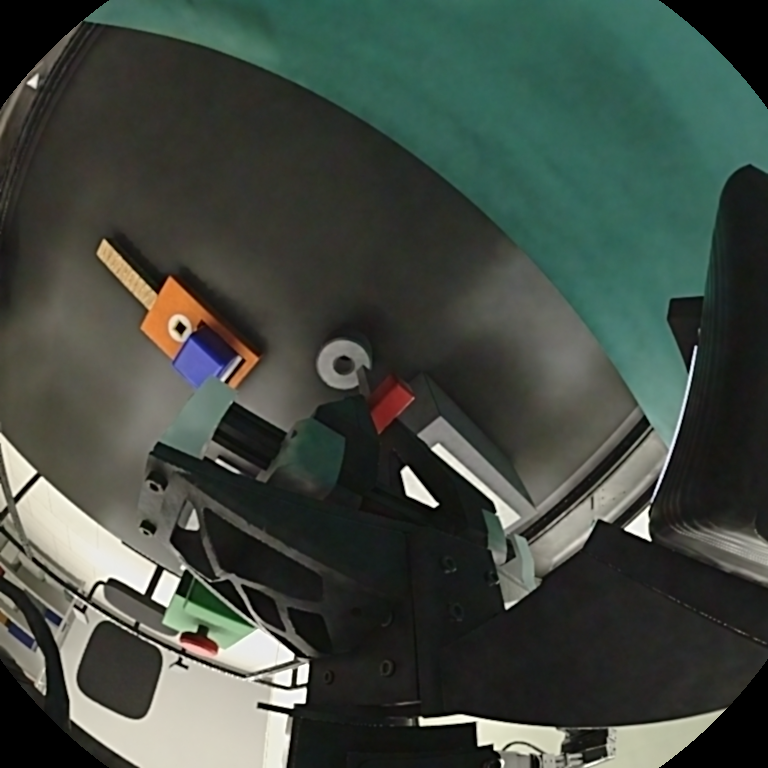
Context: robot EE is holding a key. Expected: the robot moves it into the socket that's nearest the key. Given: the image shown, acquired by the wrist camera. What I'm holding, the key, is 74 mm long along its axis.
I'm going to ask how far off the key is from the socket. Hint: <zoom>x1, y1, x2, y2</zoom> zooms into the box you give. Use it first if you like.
<zoom>320, 290, 420, 390</zoom>
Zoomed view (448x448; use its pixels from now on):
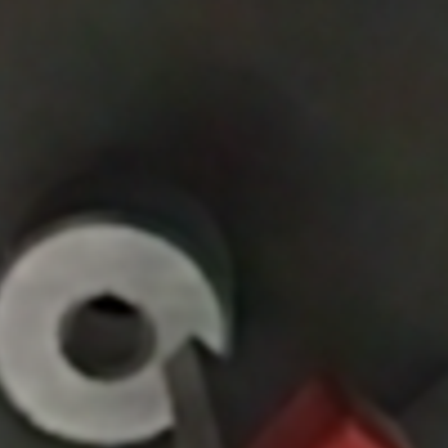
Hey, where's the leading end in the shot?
(193, 363)
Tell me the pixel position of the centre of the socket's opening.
(106, 336)
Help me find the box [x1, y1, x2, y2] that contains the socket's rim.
[59, 292, 153, 380]
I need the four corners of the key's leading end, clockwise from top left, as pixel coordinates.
(191, 330), (228, 360), (195, 396), (158, 366)
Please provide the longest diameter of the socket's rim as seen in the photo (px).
94
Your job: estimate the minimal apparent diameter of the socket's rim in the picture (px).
87
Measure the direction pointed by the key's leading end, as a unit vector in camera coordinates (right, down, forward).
[-0.15, -0.38, 0.91]
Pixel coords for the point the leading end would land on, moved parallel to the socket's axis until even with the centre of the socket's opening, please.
(194, 322)
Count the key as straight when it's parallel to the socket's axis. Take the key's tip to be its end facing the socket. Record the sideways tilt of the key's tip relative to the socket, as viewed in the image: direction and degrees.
Left, 6°
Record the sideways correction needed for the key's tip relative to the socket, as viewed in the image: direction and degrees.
Right, 6°
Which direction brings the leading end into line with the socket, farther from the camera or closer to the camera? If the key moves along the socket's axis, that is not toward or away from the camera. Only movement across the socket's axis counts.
farther
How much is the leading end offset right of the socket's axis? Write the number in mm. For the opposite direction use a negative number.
14.9
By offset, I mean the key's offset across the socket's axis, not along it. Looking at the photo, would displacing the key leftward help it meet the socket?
Yes
